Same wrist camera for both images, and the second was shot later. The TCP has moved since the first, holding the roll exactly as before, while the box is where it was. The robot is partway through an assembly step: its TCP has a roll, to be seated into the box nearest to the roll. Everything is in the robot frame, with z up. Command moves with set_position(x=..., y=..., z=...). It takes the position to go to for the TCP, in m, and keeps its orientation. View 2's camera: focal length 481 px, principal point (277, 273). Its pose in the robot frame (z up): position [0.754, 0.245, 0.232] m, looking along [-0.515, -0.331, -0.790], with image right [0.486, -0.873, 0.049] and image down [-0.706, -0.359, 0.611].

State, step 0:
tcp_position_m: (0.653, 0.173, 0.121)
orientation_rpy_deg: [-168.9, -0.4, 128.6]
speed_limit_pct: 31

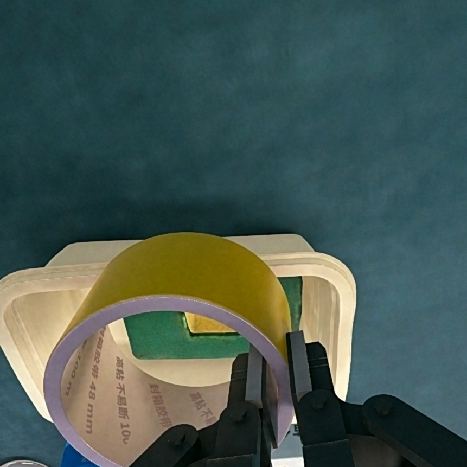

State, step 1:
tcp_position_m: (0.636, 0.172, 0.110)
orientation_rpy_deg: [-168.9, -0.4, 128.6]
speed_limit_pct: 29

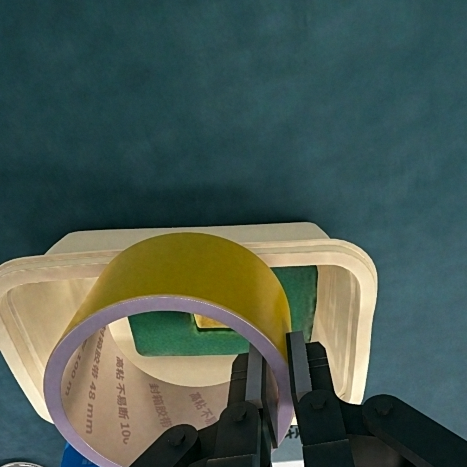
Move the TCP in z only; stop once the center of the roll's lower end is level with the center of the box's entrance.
set_position(x=0.636, y=0.172, z=0.102)
